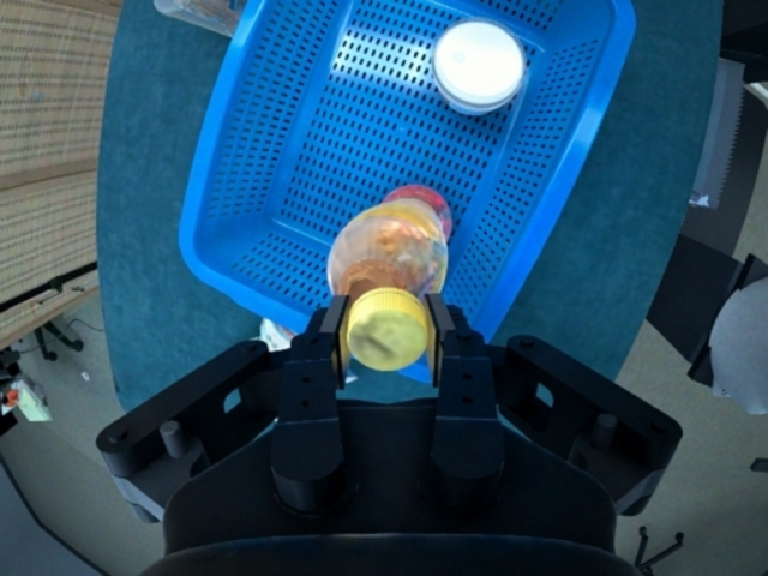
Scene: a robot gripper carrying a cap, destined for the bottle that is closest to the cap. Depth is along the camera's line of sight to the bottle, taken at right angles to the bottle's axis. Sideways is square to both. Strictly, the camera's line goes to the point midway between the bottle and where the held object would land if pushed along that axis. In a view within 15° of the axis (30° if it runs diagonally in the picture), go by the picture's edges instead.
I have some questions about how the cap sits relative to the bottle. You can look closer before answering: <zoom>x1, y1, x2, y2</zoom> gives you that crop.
<zoom>330, 200, 510, 380</zoom>
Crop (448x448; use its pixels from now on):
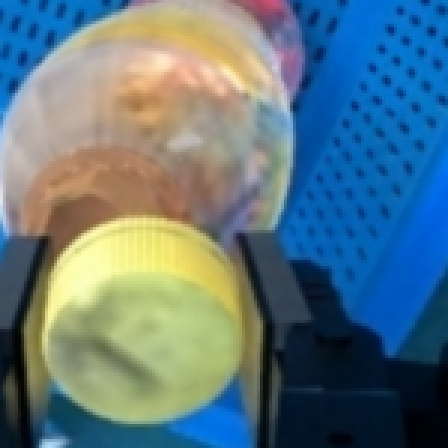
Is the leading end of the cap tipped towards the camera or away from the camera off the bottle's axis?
towards
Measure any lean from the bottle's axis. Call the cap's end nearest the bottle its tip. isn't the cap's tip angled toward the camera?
yes
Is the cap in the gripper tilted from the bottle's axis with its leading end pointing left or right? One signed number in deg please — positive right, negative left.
-12
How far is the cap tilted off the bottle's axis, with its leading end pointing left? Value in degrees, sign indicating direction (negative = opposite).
+12
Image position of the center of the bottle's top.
(91, 255)
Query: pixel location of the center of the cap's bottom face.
(143, 299)
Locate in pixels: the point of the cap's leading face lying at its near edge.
(182, 222)
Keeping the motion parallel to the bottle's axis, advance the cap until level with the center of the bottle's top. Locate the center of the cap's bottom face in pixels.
(154, 268)
